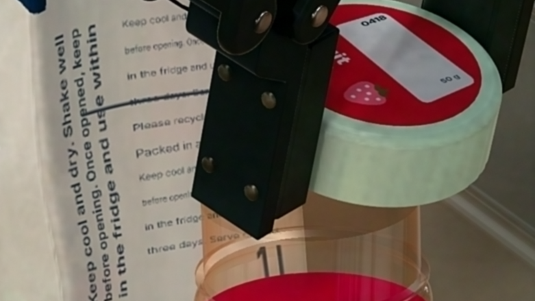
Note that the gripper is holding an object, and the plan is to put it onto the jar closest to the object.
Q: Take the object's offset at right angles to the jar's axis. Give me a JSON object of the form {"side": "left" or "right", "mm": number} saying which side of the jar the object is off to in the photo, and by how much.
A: {"side": "right", "mm": 12}
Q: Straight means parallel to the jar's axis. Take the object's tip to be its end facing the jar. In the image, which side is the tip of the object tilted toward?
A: Left
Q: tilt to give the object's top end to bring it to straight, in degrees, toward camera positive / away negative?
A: -15°
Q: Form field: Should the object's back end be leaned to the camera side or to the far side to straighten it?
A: The back end should be leaned 15° to the far side.
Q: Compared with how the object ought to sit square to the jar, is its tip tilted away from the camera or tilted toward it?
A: Away from the camera
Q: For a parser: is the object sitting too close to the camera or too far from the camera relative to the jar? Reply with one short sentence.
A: It is too far from the camera.
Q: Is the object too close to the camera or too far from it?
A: Too far
